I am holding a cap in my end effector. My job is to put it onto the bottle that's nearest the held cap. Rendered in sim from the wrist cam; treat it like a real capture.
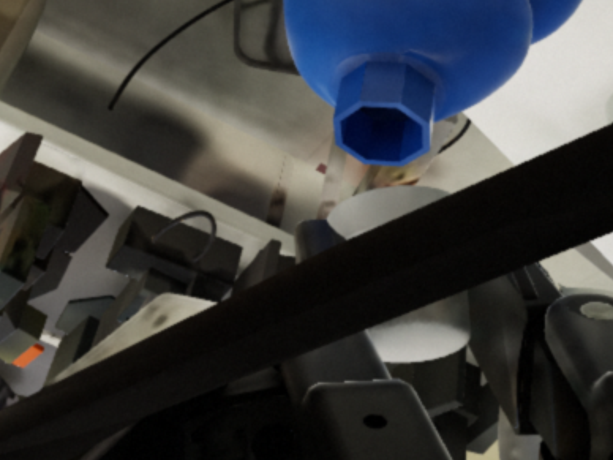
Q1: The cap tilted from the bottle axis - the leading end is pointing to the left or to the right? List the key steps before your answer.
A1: Leading end at (396, 217)
20 mm back along its center line: (410, 324)
If it were straight, that would be at (383, 314)
The difference has a component of 29.1 px to the right
At about 6.21 px/mm, that's 29.1 / 6.21 = 4.7 mm
Its rear end leans asin(4.7 / 20) = 14° that way, so its leading end points to the left
So: left
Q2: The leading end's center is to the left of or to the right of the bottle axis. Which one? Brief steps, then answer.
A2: Leading end at (396, 217), bottle at (381, 135)
Gap along the axis ≈ 22.9 mm
Pushed straight on, it lands at (409, 123)
Its miss has a component of 26.3 px to the right
Scale that way ≈ 5.24 px/mm
Offset = 26.3 / 5.24 = 5.0 mm
So: right
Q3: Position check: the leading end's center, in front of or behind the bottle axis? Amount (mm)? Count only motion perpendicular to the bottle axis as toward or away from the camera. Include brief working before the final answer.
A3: Leading end at (396, 217), bottle at (381, 135)
Gap along the axis ≈ 22.9 mm
Pushed straight on, it lands at (409, 123)
Its miss has a component of 15.6 px toward the viewer
Scale that way ≈ 3.43 px/mm
Offset = 15.6 / 3.43 = 4.5 mm
So: in front, 4.5 mm
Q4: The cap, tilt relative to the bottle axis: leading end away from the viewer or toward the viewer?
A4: toward
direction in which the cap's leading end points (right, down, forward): [-0.01, -0.86, 0.52]
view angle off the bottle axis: 49°
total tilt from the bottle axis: 16°
